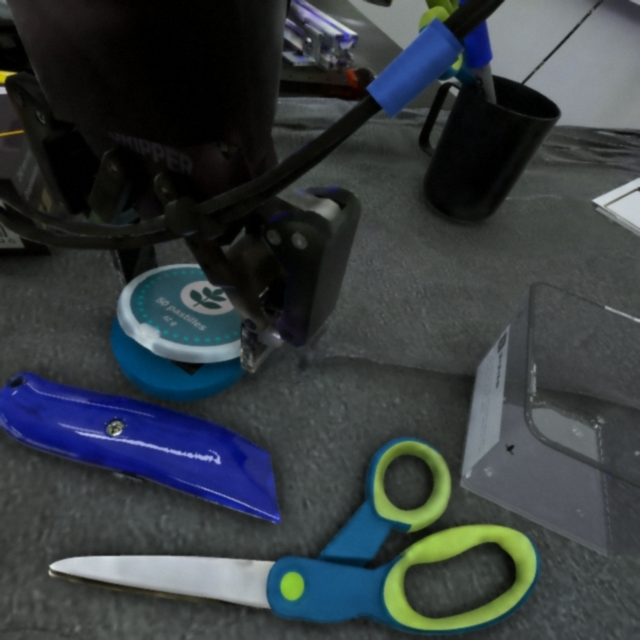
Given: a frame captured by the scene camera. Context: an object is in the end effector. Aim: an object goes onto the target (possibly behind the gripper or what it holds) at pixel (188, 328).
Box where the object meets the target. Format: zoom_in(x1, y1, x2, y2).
zoom_in(20, 130, 340, 450)
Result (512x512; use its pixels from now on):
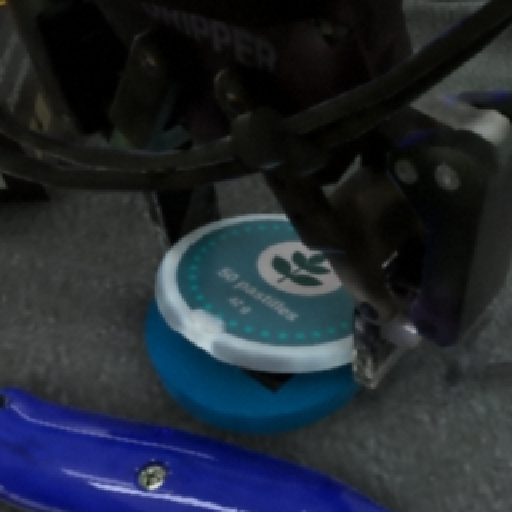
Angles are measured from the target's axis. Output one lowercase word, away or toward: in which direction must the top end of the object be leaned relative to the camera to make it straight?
toward
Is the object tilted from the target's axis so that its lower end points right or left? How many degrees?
left, 7 degrees
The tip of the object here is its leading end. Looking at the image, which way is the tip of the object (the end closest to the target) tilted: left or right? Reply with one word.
left
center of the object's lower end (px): (285, 288)
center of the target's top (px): (269, 317)
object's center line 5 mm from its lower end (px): (287, 277)
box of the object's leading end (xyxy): [155, 223, 400, 373]
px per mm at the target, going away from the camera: 2.3
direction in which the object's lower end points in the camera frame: [-0.26, 0.76, 0.60]
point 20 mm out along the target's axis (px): (266, 279)
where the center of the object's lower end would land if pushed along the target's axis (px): (287, 313)
